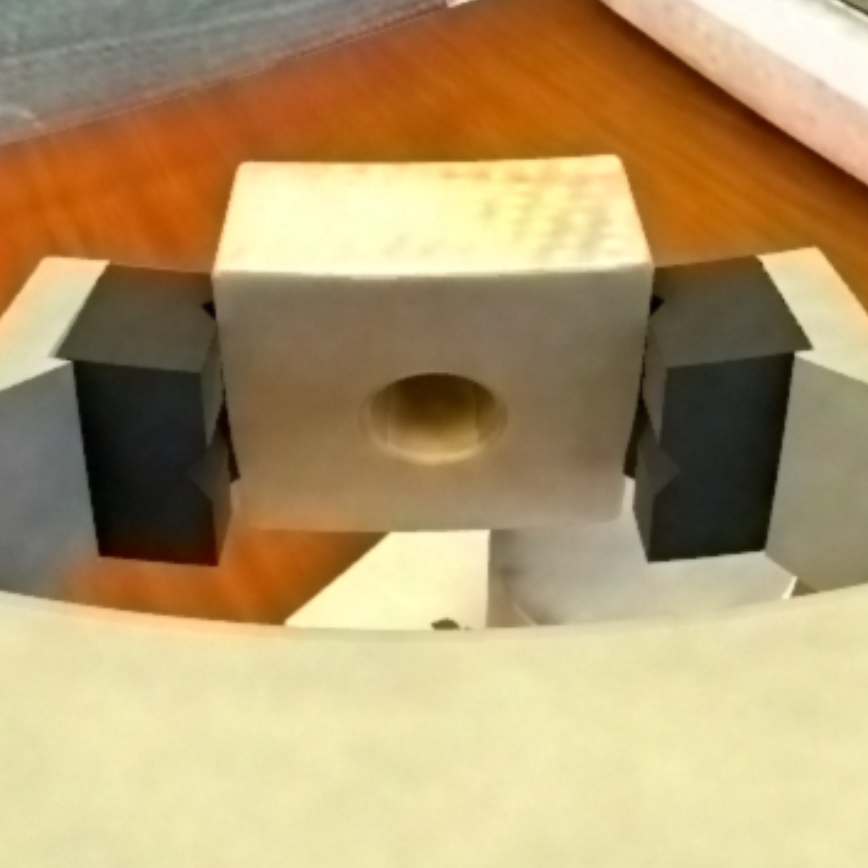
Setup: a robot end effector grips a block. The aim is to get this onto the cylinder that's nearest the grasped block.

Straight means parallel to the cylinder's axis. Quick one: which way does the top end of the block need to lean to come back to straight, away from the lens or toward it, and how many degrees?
Toward the lens, 8°
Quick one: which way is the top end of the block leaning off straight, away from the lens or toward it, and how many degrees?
Away from the lens, 8°
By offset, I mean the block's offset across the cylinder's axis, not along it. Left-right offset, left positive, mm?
19.2 mm
